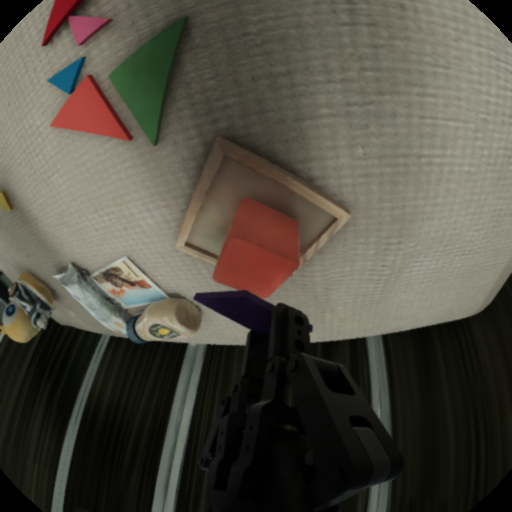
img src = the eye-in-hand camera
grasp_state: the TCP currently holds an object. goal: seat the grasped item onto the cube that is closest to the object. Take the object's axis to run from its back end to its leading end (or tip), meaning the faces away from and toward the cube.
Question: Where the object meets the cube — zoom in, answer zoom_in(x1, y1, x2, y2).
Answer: zoom_in(160, 180, 350, 370)
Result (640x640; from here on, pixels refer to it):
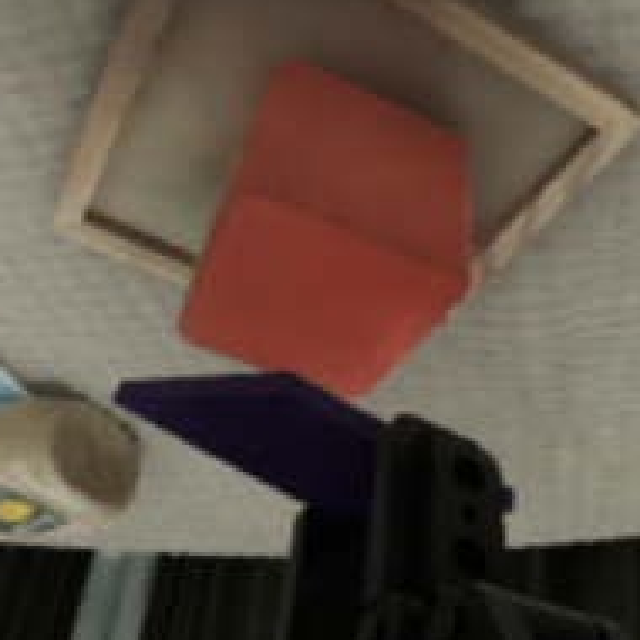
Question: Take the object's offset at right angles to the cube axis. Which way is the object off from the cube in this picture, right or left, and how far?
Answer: Right, 5 mm
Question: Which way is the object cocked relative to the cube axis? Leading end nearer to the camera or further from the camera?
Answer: Further
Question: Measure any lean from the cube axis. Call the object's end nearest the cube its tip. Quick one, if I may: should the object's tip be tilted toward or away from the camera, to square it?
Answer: Toward
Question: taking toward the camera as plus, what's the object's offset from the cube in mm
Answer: +2 mm
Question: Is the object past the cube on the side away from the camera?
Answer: No
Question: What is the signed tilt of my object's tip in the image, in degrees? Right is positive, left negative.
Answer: 6.5°
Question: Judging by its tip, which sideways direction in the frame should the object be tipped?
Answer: Left
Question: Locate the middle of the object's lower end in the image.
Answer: [317, 439]
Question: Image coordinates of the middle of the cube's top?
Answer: [308, 316]
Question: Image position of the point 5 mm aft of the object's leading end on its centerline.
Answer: [312, 458]
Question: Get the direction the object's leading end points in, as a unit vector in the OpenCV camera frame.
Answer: [0.20, -0.56, 0.80]
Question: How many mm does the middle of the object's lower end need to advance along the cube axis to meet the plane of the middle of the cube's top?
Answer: 32 mm
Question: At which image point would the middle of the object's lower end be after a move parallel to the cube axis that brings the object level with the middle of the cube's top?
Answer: [333, 313]
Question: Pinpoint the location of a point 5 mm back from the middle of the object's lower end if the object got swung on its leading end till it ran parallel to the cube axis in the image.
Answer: [314, 461]
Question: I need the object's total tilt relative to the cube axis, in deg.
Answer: 12.1°
